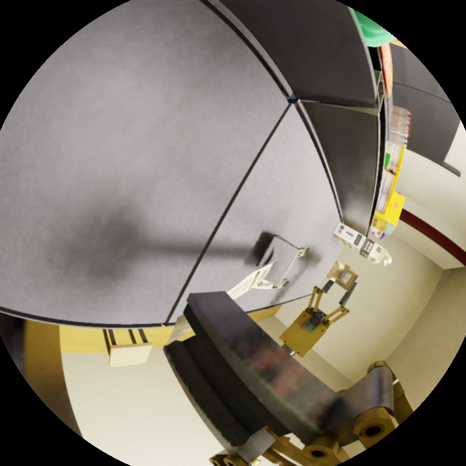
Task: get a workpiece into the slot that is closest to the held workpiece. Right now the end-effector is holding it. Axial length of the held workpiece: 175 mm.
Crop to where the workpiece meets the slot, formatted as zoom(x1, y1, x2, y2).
zoom(230, 210, 330, 310)
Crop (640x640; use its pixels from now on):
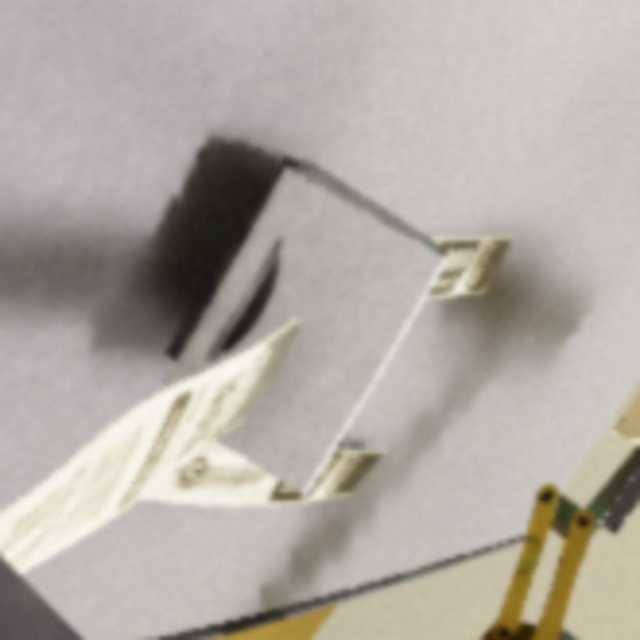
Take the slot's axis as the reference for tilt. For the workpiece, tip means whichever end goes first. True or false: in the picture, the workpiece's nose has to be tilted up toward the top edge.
False
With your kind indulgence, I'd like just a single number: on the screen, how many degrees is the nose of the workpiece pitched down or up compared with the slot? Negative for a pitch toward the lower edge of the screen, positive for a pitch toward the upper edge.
+3°
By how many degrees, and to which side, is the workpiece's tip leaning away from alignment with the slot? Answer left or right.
6 degrees, right
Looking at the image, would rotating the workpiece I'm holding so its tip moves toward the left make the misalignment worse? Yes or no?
No
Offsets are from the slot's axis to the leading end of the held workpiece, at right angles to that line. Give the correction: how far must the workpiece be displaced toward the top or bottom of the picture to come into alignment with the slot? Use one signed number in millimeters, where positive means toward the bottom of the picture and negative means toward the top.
-12.7 mm
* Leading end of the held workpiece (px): (275, 369)
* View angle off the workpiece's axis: 19 deg
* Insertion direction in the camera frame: [0.37, 0.05, 0.93]
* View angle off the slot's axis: 11 deg
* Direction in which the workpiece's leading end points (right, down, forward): [0.47, -0.01, 0.88]
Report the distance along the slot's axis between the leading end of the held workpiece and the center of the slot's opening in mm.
Unclear from nearly end-on: roughly 0 to 24 mm. A look from the side would settle it.
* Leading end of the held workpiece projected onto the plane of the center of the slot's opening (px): (281, 364)
